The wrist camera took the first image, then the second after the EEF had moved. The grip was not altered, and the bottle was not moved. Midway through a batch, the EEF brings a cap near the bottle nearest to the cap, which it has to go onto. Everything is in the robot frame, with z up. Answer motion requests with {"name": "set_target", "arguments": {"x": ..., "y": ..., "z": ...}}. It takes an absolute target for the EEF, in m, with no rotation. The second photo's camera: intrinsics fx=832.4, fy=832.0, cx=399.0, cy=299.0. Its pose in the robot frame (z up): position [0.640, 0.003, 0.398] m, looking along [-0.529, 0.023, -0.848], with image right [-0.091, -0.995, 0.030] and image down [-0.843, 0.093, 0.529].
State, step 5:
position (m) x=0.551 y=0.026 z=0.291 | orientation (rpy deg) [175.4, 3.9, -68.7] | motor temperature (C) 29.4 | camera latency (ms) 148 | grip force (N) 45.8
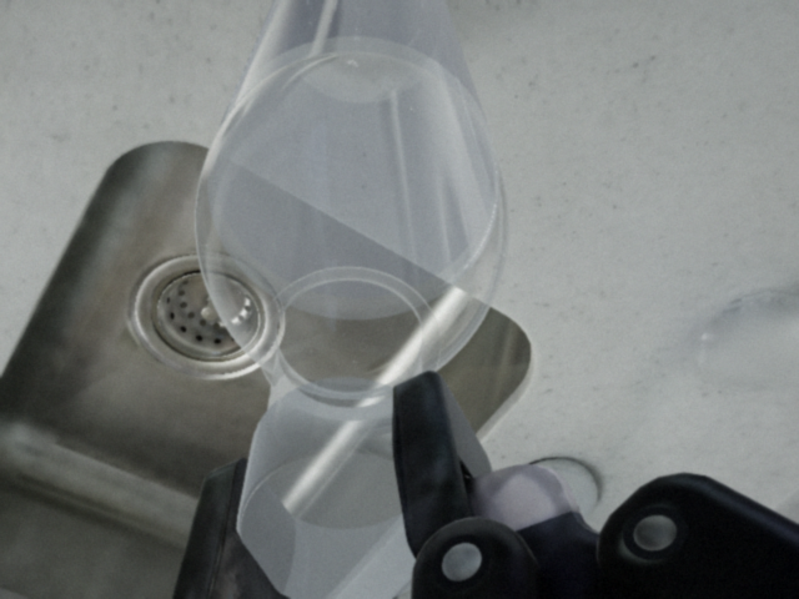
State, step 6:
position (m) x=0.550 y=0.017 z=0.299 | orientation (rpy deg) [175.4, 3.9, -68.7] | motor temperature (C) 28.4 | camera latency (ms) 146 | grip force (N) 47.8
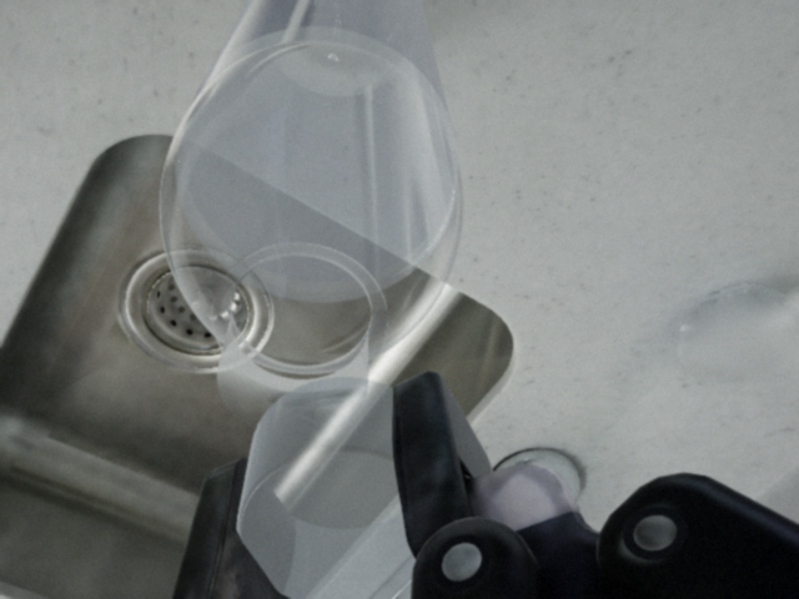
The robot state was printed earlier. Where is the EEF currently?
x=0.550 y=0.017 z=0.299

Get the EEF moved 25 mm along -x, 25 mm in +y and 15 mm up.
{"name": "set_target", "arguments": {"x": 0.525, "y": 0.042, "z": 0.314}}

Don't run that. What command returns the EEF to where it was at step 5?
{"name": "set_target", "arguments": {"x": 0.551, "y": 0.026, "z": 0.291}}
